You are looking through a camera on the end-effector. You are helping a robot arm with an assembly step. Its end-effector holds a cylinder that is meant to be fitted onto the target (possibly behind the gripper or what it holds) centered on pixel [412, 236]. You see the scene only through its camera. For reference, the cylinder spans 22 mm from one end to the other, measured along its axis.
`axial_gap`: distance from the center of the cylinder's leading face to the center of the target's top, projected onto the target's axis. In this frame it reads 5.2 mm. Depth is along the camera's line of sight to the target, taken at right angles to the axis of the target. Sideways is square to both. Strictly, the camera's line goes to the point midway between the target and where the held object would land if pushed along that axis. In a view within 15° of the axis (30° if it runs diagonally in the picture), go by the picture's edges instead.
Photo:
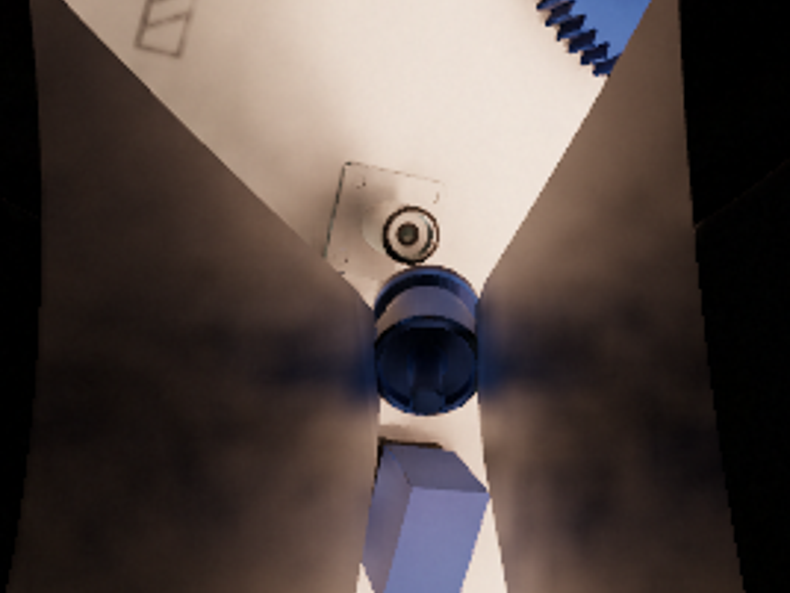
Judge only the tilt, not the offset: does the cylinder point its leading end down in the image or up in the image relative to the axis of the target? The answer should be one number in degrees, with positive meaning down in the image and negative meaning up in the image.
-19
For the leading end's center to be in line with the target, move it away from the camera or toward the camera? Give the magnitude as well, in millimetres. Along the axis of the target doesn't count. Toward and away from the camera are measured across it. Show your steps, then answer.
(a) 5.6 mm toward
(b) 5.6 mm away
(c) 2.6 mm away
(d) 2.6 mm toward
Leading end at [426, 313], target at [412, 236]
Gap along the axis ≈ 5.2 mm
Pushed straight on, it lands at [416, 305]
Its miss has a component of 37.9 px away from the camera
Scale that way ≈ 6.79 px/mm
Offset = 37.9 / 6.79 = 5.6 mm
Answer: a
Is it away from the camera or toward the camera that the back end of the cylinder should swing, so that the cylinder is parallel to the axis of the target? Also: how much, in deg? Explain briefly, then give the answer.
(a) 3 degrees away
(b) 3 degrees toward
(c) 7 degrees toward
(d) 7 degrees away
Leading end at [426, 313]
20 mm back along its center line: [427, 390]
If it were straight, that would be at [479, 351]
The difference has a component of 21.0 px toward the camera
At about 8.46 px/mm, that's 21.0 / 8.46 = 2.5 mm
Its back end leans asin(2.5 / 20) = 7° that way, so its leading end points away from the camera
Answer: d
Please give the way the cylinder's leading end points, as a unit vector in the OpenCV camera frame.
[0.04, -0.21, 0.98]
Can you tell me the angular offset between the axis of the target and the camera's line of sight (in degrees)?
16 degrees
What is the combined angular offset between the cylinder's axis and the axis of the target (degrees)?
20 degrees
